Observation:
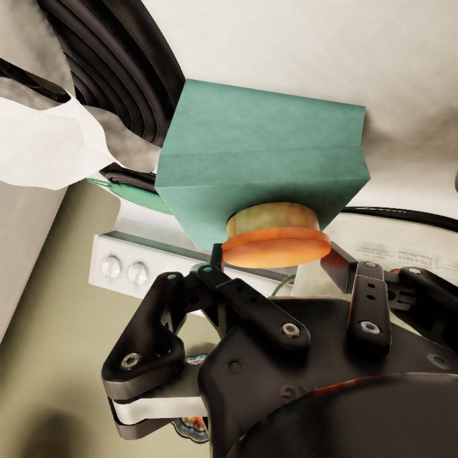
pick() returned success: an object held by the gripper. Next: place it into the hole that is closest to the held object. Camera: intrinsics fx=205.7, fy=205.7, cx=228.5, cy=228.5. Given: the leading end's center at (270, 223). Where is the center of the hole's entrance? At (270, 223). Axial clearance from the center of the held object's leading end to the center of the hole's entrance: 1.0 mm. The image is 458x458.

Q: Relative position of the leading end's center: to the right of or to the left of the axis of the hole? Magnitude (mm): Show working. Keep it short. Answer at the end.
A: Leading end at (270, 223), hole at (270, 223)
Gap along the axis ≈ 1.0 mm
Pushed straight in, it lands at (270, 222)
Its miss has a component of 0.0 px left
Scale that way ≈ 1.28 px/mm
Offset = 0.0 / 1.28 = 0.0 mm
Answer: 0.0 mm

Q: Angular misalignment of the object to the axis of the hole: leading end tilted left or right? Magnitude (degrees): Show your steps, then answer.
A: Leading end at (270, 223)
20 mm back along its center line: (272, 247)
If it were straight, that would be at (272, 247)
The difference has a component of 0.5 px right
At about 1.36 px/mm, that's 0.5 / 1.36 = 0.4 mm
Its back end leans asin(0.4 / 20) = 1° that way, so its leading end points left
Answer: Left, 1 deg
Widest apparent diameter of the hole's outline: 91 px
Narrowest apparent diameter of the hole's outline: 37 px
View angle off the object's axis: 66 deg
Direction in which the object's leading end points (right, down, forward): [-0.02, -0.92, 0.39]
